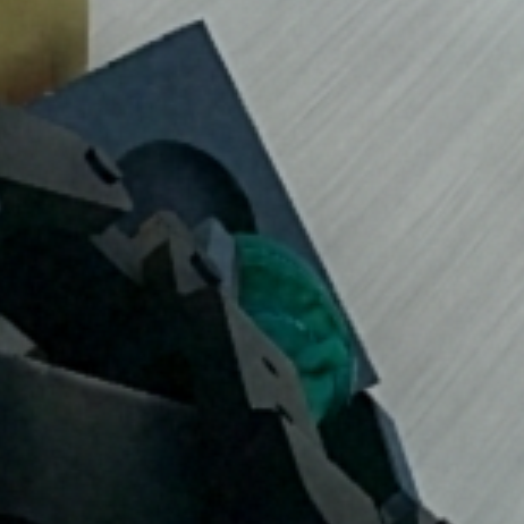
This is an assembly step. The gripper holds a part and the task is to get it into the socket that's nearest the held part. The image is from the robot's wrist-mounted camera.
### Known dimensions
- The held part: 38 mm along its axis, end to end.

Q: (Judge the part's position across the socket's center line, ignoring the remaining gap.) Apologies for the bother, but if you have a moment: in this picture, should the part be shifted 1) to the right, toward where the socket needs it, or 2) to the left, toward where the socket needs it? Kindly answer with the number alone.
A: 2
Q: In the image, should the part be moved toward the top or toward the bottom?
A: Top
